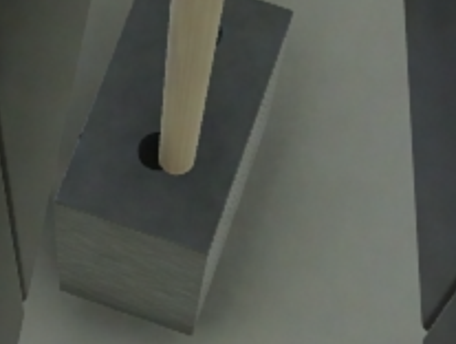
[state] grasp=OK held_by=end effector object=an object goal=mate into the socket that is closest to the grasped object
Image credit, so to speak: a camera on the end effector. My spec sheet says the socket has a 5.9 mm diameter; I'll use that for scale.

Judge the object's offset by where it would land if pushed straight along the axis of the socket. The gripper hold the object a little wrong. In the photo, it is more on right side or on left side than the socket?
Right side
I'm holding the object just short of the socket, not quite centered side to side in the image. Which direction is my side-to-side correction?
Leftward.
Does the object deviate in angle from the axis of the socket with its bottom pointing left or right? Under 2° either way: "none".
none
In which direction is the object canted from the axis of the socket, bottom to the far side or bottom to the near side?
far side
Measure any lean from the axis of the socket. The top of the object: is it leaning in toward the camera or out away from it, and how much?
In toward the camera, 6 degrees
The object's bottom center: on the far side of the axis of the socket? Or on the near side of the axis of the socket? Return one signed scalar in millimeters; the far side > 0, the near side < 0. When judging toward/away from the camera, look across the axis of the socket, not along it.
-4.2
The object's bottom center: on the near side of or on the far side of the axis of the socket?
near side
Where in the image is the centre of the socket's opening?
[157, 151]
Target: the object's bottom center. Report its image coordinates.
[176, 158]
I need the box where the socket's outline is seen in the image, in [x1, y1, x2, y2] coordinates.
[137, 132, 178, 170]
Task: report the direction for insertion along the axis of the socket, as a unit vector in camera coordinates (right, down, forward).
[-0.03, 0.39, 0.92]
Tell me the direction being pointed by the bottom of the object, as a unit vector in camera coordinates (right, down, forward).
[-0.03, 0.30, 0.95]
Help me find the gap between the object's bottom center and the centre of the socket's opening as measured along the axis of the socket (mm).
9.1 mm
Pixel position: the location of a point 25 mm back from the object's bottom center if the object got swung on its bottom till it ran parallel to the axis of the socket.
[184, 89]
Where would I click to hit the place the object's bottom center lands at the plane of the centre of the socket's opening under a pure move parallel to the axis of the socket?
[173, 180]
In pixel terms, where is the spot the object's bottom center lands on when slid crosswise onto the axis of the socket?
[160, 128]
